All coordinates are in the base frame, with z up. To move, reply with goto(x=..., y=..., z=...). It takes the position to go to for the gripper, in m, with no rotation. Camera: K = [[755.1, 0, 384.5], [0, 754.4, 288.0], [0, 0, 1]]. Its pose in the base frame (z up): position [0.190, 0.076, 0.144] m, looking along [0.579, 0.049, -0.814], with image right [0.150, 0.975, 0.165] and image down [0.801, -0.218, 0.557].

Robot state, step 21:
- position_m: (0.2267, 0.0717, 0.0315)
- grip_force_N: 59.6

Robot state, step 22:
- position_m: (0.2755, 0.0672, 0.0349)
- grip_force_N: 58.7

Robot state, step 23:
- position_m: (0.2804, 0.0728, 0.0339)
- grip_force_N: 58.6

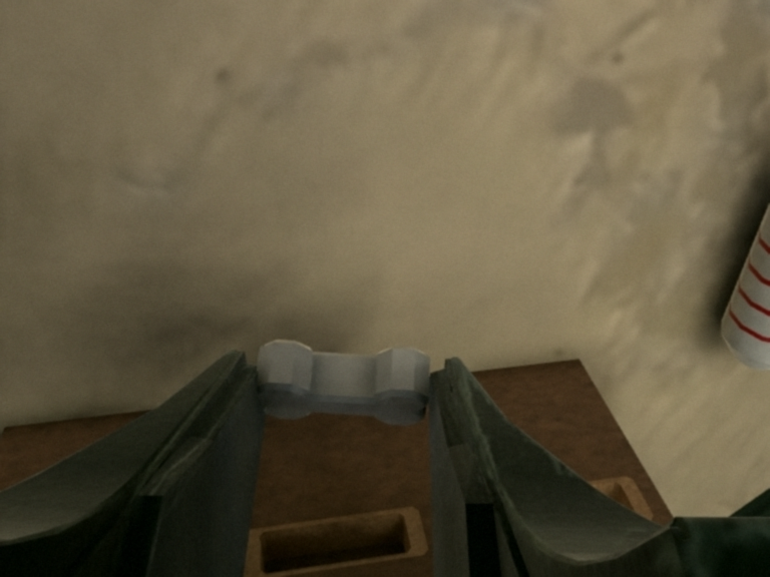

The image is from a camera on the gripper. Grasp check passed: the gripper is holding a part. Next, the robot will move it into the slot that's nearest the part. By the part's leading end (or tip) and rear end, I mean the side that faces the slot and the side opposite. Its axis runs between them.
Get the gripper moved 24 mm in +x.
goto(x=0.3044, y=0.0728, z=0.0339)
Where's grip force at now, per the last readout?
58.6 N
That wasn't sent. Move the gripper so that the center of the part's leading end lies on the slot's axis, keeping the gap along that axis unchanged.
goto(x=0.2798, y=0.0684, z=0.0398)
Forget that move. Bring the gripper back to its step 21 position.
goto(x=0.2267, y=0.0717, z=0.0315)
